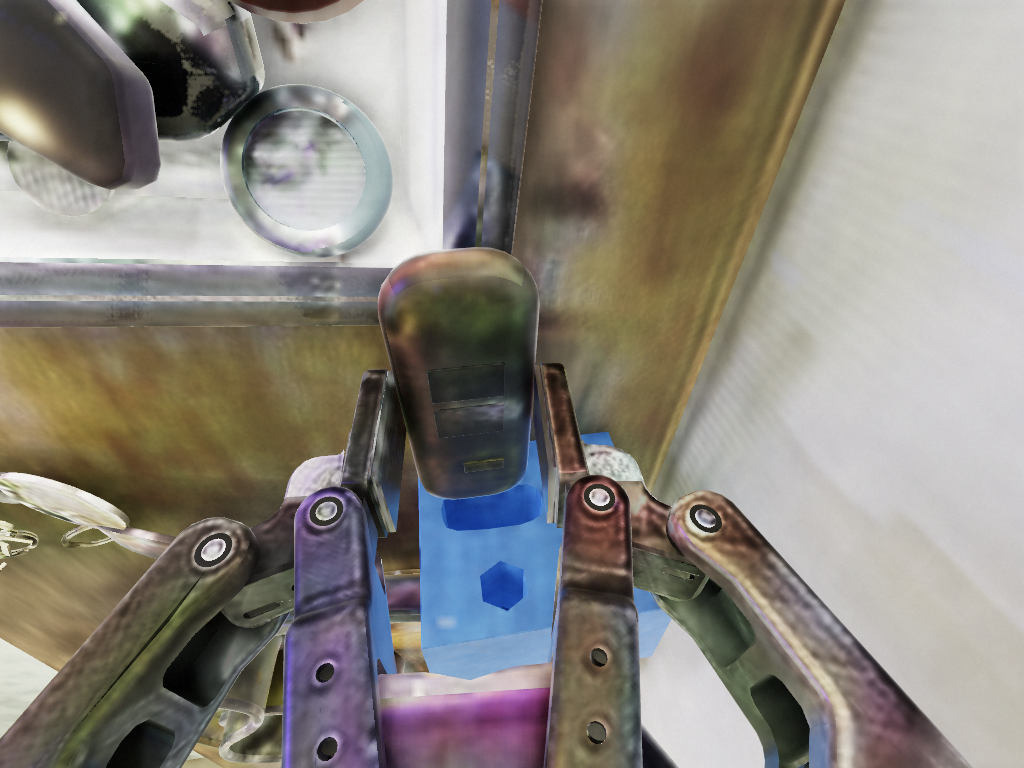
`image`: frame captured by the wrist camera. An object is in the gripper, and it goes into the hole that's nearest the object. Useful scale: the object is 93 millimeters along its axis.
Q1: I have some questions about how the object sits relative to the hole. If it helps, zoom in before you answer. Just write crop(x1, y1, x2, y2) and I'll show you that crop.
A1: crop(270, 120, 830, 680)
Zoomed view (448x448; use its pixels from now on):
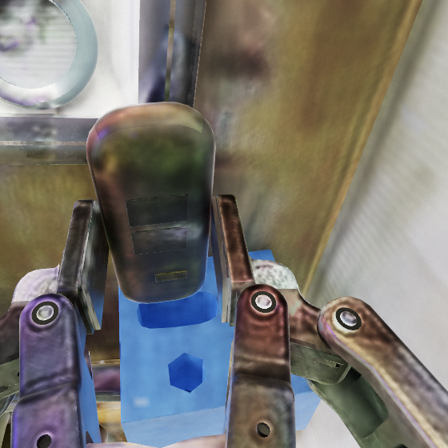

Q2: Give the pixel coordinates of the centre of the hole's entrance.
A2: (178, 310)

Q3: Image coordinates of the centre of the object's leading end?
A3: (164, 293)

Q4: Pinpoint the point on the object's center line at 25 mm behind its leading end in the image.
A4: (161, 260)

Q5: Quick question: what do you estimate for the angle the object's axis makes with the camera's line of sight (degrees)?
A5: 29

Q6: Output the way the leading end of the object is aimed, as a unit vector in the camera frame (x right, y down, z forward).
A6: [-0.01, 0.66, 0.75]

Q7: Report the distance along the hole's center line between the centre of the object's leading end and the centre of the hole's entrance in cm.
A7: 2.54 cm

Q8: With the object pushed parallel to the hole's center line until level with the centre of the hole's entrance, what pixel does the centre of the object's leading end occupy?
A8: (167, 324)

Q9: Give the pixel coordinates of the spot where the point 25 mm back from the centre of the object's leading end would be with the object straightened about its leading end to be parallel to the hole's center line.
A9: (160, 255)

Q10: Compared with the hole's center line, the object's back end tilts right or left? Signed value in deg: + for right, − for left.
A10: 0

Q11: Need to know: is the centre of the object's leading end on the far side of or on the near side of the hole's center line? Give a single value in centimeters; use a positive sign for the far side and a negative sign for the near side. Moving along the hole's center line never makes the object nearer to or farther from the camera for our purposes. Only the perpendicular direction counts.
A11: -0.73

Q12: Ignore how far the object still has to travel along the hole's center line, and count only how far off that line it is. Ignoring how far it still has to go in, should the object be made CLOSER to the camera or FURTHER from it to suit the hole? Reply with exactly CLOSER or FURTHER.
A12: FURTHER

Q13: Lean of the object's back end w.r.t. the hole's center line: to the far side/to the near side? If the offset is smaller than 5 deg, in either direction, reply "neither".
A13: Near side
